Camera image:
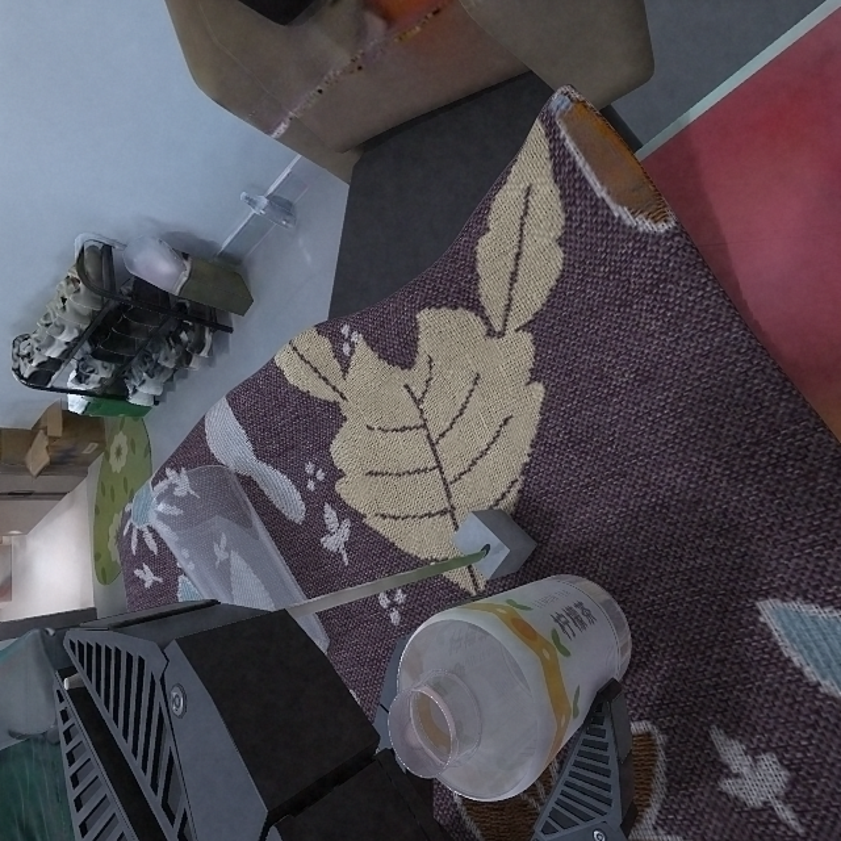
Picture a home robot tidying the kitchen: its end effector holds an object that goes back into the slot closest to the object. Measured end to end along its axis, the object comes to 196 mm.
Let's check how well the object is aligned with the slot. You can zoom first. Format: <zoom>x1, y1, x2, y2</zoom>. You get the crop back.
<zoom>410, 470, 550, 610</zoom>
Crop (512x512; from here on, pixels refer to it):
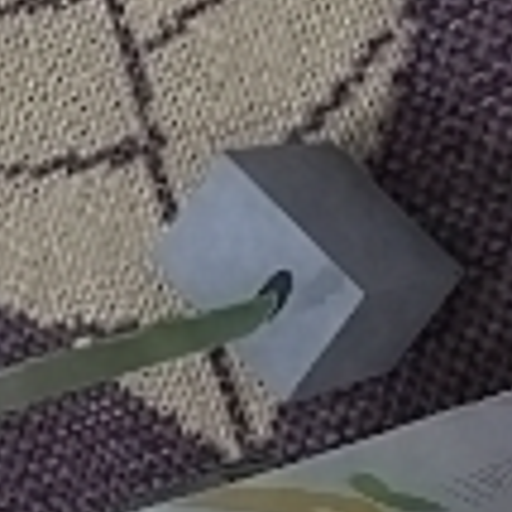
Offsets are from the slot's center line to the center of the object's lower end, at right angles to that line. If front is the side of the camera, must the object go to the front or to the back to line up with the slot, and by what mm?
To the back, 3.0 mm.
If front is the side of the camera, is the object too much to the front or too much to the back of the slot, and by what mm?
Too much to the front, 3.0 mm.
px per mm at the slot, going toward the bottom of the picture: 6.7
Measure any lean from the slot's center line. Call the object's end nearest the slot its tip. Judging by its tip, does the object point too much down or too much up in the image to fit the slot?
up
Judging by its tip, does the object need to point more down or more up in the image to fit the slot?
down
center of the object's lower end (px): (261, 314)
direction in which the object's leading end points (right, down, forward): [0.58, 0.08, 0.81]
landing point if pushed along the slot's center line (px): (291, 308)
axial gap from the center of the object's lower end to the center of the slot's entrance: 9.3 mm
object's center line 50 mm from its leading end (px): (76, 372)
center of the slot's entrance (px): (271, 298)
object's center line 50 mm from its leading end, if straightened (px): (72, 357)
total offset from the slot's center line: 3.7 mm
